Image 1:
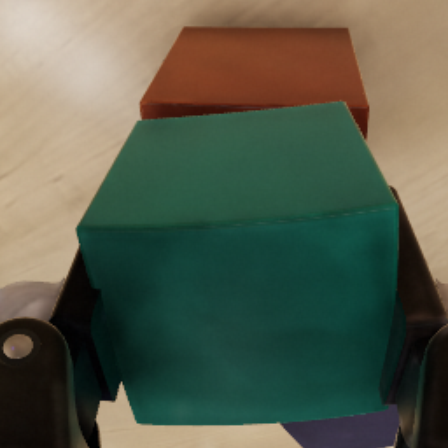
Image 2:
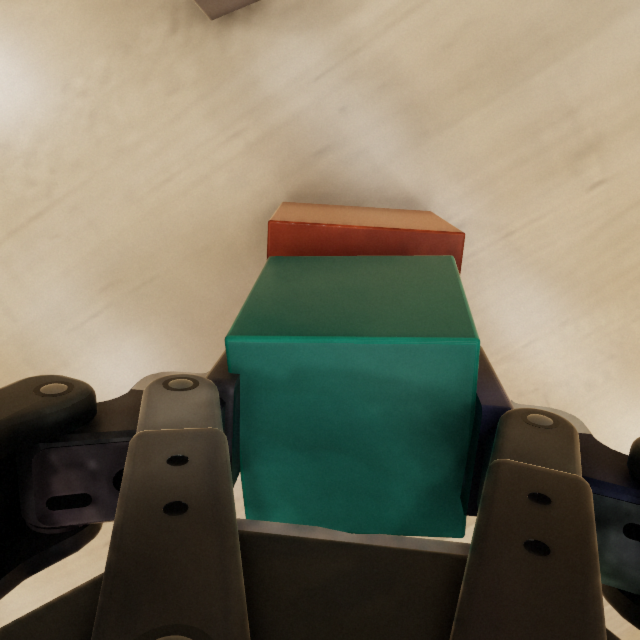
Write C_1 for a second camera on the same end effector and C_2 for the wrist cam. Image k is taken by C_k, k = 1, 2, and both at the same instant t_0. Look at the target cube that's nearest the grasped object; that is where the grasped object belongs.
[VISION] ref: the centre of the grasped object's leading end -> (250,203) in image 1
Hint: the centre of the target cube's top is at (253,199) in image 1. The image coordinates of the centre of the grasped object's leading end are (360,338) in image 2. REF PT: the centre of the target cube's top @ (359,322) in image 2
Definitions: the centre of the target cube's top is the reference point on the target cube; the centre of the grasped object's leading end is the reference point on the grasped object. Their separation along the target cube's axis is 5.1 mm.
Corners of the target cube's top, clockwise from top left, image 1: (137,100), (371,104), (352,274), (159,266)
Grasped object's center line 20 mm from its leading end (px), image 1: (249,253)
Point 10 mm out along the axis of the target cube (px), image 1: (250,226)
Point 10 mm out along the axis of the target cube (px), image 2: (361,334)
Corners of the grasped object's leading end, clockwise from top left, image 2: (267,255), (454,253), (445,414), (280,411)
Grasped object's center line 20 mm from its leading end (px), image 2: (358,378)
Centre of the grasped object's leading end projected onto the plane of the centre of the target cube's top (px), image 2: (359,332)
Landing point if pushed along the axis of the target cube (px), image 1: (252,189)

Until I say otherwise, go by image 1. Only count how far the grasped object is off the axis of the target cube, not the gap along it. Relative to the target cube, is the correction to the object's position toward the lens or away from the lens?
Away from the lens

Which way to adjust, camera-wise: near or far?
Far.

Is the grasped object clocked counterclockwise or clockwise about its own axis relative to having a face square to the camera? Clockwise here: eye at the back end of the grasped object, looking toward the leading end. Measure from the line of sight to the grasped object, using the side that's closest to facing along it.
Counterclockwise

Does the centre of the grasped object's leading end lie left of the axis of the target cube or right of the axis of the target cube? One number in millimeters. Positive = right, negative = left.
-1

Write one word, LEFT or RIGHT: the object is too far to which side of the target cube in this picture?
LEFT

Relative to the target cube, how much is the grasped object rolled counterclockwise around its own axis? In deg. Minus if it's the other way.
+5

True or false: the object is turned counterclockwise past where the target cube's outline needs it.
True

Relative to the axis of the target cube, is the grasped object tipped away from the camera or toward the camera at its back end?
Toward

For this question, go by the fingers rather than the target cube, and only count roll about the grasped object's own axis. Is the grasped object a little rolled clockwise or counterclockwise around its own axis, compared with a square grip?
Counterclockwise

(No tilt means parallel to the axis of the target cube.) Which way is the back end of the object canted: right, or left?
It's canted right.
